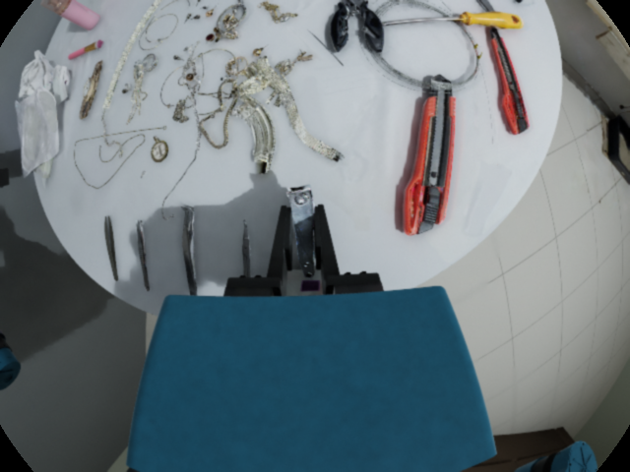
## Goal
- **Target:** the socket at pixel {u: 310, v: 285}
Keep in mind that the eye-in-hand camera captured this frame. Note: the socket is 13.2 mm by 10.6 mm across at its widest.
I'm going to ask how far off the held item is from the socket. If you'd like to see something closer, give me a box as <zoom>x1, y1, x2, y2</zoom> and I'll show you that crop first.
<zoom>260, 220, 360, 320</zoom>
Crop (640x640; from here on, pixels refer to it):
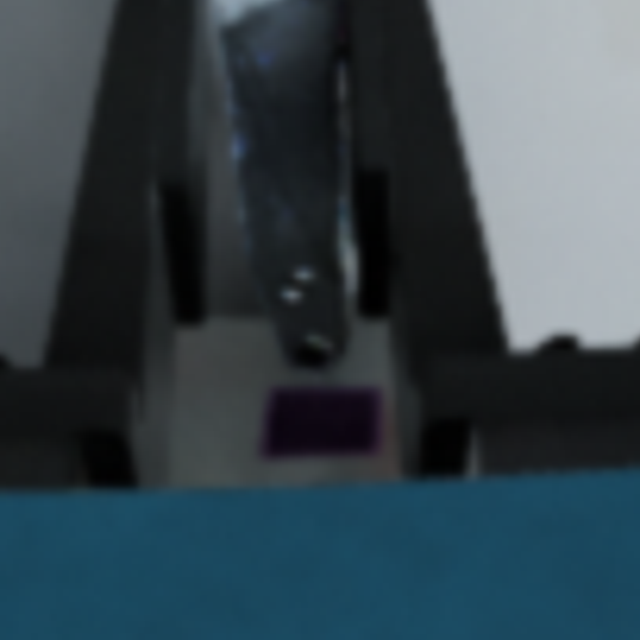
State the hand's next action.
Tilt the held item's back end 7° toward the viewer, pivoting on its leading end. Turn it 6° clockwise, as seen from its back end. Shift the held item 9.6 mm toward the viewer. Then slide it straight in.
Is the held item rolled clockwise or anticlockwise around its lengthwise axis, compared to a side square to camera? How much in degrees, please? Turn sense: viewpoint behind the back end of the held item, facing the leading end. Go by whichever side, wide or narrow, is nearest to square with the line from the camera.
2° clockwise
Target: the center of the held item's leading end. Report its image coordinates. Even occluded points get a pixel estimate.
[313, 362]
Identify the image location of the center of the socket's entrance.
[322, 423]
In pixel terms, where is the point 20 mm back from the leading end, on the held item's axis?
[301, 233]
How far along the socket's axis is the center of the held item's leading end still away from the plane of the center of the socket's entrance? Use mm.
1.0 mm
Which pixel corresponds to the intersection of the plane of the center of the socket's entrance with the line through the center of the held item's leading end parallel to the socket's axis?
[313, 367]
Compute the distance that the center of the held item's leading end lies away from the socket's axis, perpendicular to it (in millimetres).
9.6
